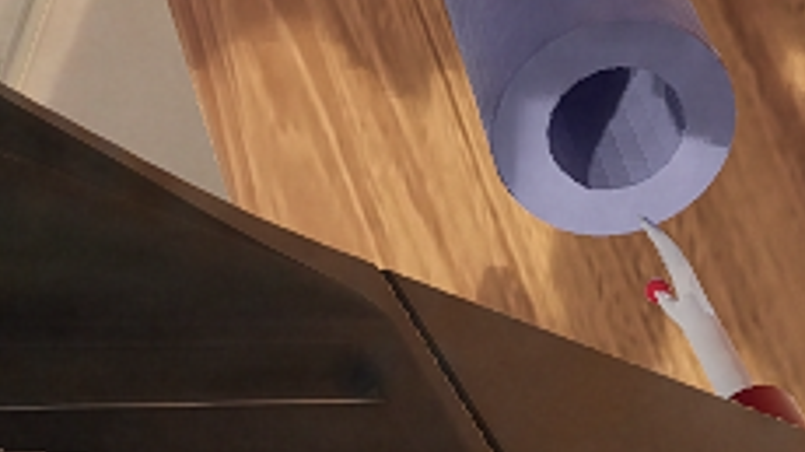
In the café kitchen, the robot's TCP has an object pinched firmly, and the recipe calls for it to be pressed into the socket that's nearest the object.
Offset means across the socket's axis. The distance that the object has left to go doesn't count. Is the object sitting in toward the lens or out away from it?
in
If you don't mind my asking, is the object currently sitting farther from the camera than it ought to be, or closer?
closer
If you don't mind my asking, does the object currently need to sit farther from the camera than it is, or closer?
farther
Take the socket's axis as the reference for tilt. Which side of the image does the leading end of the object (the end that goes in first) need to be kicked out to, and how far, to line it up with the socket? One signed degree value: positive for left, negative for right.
-3°
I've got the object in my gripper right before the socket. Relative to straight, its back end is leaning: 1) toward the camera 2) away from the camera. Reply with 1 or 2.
1
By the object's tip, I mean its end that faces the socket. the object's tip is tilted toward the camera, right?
no
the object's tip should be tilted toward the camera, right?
yes
